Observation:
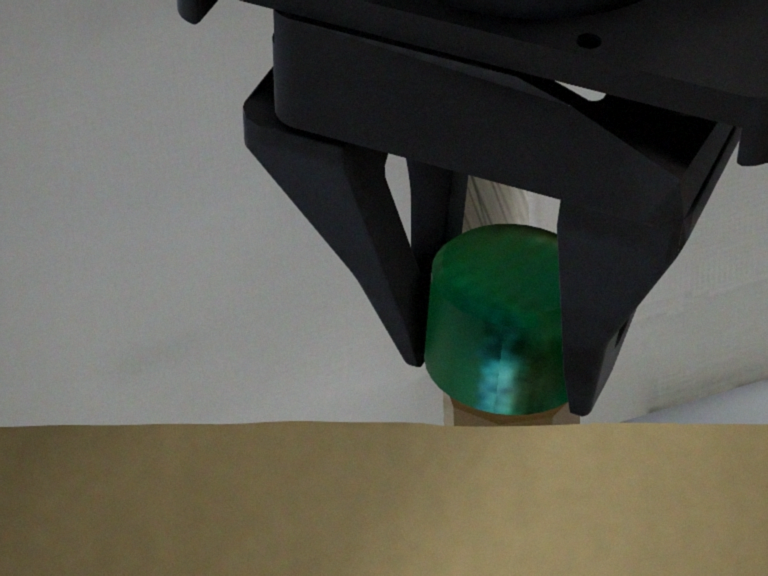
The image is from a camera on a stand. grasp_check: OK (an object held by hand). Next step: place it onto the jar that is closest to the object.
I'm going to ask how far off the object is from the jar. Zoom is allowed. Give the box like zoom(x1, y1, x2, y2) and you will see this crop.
zoom(420, 230, 660, 470)
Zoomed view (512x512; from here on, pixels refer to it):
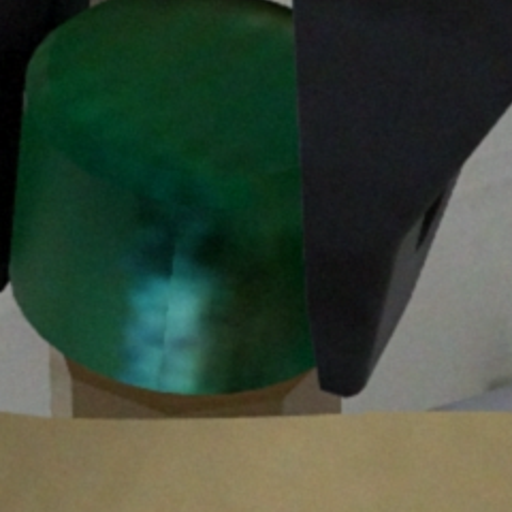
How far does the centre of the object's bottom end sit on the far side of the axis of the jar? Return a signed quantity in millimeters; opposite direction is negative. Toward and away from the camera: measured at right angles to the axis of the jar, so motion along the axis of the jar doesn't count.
-0.1
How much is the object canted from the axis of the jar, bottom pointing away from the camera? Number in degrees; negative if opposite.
2
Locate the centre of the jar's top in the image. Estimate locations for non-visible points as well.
(194, 325)
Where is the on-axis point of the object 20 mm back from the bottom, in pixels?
(200, 103)
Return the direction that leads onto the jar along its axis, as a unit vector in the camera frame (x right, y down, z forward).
[0.04, 0.82, 0.57]
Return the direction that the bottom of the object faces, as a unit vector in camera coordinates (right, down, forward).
[-0.04, 0.80, 0.60]
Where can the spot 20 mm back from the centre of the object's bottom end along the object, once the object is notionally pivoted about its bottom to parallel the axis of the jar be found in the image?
(181, 97)
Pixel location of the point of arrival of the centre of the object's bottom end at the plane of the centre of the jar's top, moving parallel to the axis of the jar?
(184, 326)
